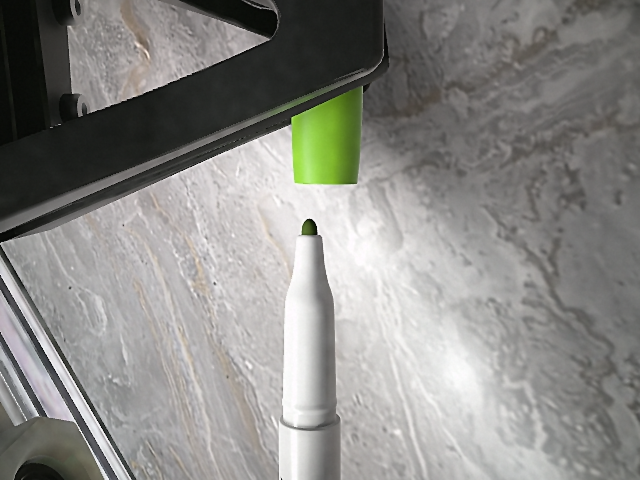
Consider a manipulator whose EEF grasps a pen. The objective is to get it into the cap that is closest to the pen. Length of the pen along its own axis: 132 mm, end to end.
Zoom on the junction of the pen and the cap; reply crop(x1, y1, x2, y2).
crop(200, 170, 430, 400)
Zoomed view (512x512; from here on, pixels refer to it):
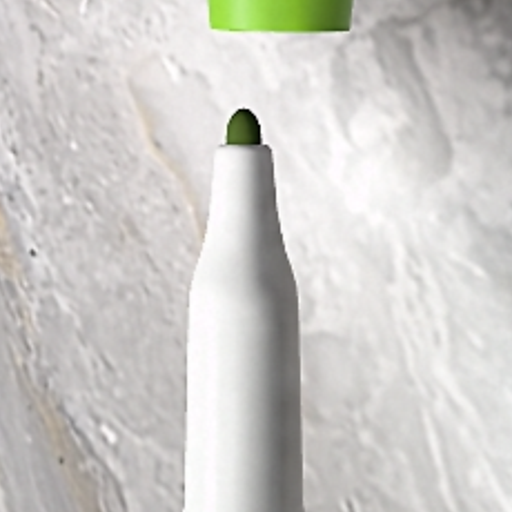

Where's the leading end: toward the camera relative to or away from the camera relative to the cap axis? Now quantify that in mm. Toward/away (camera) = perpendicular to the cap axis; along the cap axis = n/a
Unclear from this view: somewhere between 24 mm toward and 3 mm toward. I'd look again from closer, or from another side.

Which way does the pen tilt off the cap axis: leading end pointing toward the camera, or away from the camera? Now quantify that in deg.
away, 5°

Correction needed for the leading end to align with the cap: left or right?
right

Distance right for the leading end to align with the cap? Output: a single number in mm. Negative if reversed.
3
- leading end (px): (243, 107)
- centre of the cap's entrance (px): (280, 29)
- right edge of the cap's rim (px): (342, 30)
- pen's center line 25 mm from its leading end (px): (244, 452)
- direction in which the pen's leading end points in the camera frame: [0.00, -1.00, -0.05]
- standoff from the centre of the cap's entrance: 5 mm
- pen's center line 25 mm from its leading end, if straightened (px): (240, 443)
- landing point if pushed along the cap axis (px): (244, 32)
